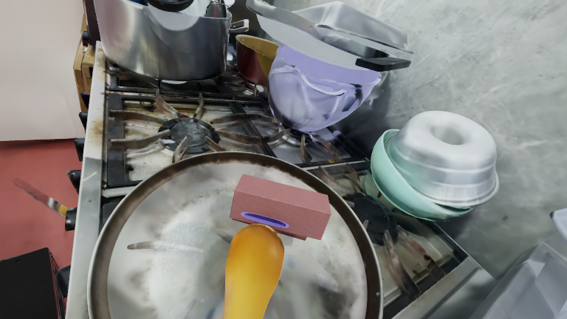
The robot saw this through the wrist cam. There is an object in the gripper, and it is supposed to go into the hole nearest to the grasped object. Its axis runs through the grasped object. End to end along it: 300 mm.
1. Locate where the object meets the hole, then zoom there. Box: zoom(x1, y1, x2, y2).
zoom(170, 169, 320, 319)
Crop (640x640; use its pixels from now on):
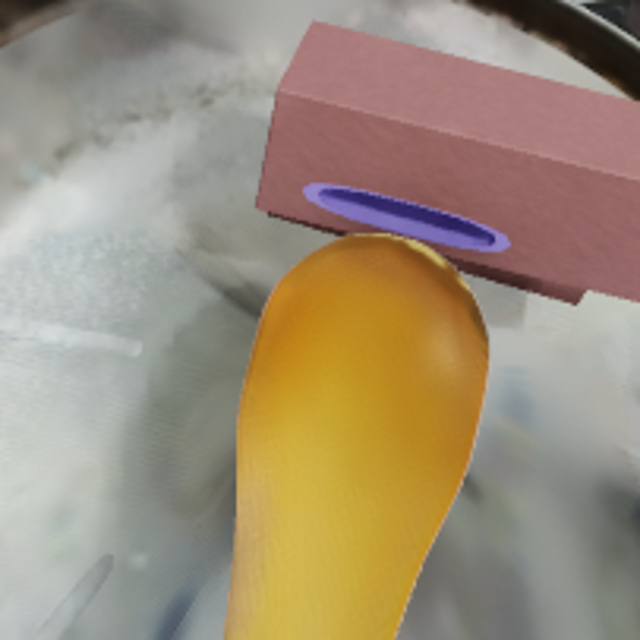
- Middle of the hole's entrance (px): (406, 218)
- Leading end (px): (400, 241)
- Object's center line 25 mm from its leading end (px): (382, 318)
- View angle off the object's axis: 37°
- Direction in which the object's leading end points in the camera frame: [0.06, -0.35, 0.94]
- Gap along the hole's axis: 4.0 mm
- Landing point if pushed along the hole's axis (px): (403, 230)
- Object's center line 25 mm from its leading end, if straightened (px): (381, 321)

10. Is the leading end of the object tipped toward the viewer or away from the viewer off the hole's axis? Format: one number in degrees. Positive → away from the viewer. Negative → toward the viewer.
2

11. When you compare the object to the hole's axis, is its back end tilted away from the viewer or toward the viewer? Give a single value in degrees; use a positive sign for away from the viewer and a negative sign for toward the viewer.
-2

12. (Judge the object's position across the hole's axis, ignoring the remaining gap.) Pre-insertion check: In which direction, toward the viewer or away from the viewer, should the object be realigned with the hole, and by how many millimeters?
Toward the viewer, 3.5 mm

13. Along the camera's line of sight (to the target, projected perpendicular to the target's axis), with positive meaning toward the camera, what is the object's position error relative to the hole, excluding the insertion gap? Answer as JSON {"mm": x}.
{"mm": -3.5}
